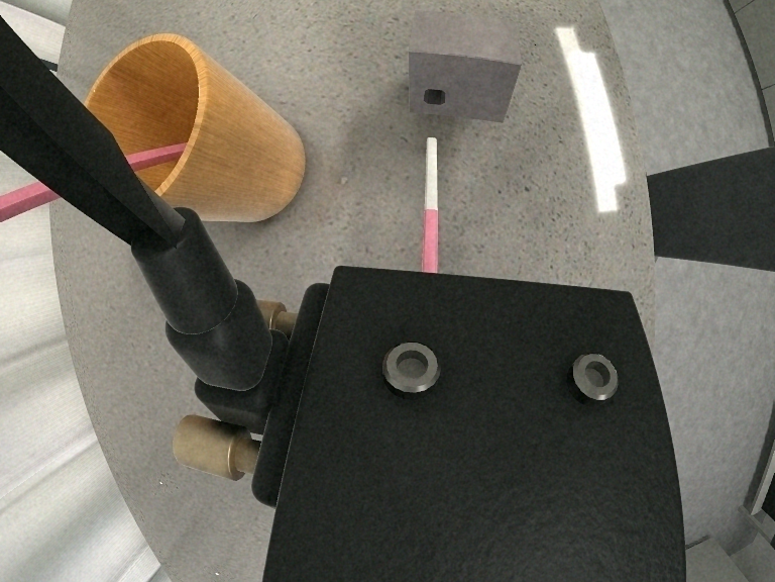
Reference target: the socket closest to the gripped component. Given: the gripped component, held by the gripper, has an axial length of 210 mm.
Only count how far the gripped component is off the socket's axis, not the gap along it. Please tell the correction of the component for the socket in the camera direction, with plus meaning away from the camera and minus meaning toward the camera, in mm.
-5.7 mm
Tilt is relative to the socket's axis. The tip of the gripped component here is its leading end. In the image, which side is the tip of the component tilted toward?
Left
